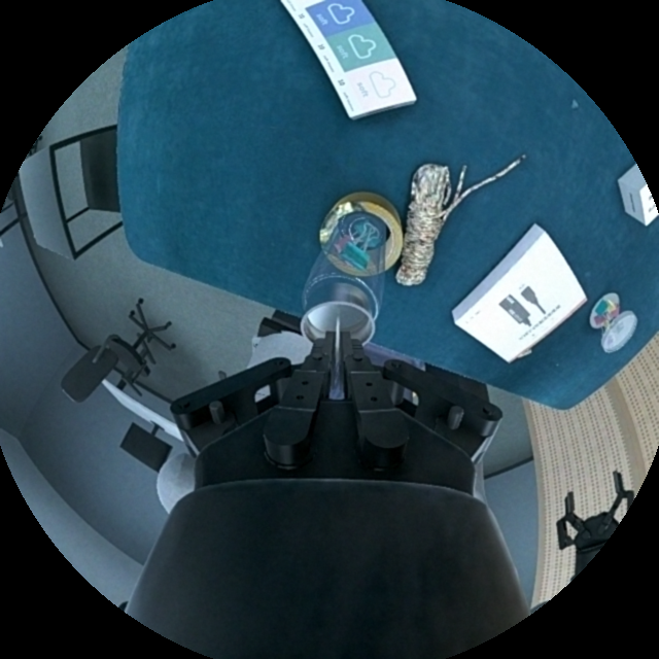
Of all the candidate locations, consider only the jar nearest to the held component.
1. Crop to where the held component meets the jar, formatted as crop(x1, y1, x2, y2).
crop(230, 200, 400, 370)
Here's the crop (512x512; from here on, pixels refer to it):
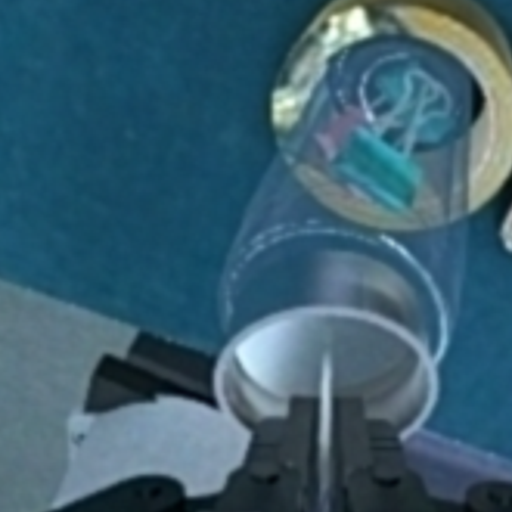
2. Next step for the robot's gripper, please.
Tilt the held component's tail end 10 degrees left, pivoting on its leading end. Shift the held component 0.004 m away from the camera. Then slide it straight in.
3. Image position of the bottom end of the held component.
[327, 326]
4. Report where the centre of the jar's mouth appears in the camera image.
[332, 324]
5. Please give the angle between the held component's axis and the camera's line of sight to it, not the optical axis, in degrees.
43
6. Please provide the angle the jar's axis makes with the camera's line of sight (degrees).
40
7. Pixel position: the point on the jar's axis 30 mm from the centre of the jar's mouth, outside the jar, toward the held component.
[308, 406]
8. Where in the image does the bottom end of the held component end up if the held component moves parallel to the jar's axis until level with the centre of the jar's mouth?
[331, 311]
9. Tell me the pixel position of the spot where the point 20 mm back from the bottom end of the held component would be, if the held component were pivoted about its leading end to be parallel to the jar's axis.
[311, 381]
